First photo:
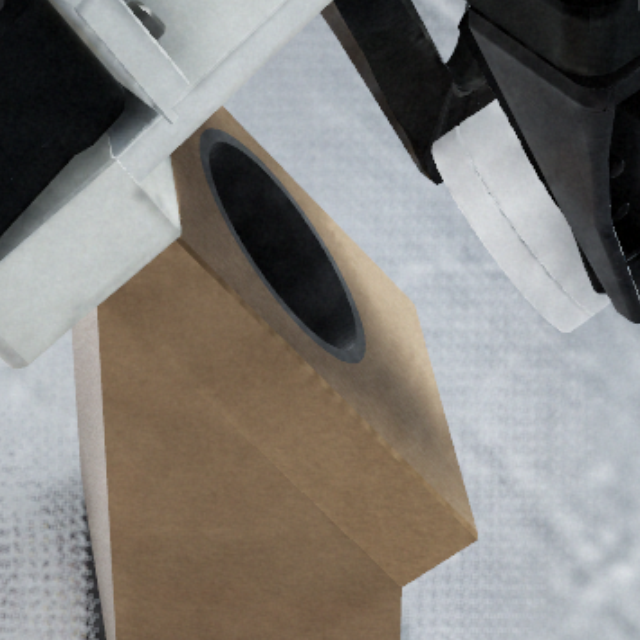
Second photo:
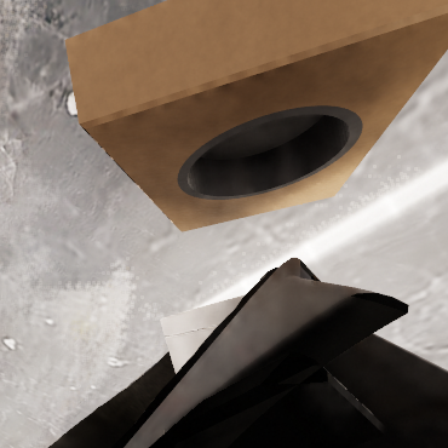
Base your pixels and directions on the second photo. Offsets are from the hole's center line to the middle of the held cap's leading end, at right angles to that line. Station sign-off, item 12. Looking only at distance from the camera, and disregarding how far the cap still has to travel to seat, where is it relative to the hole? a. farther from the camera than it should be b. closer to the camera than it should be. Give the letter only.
a
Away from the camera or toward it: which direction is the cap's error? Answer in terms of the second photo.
Away from the camera.
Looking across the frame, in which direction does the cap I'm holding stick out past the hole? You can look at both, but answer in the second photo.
To the left.
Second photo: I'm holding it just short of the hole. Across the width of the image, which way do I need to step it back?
To the right.
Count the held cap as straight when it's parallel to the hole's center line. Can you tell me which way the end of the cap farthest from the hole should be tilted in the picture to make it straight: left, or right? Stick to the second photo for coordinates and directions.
Left
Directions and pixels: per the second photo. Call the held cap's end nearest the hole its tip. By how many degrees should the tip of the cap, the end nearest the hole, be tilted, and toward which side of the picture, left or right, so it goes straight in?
5.1° to the right
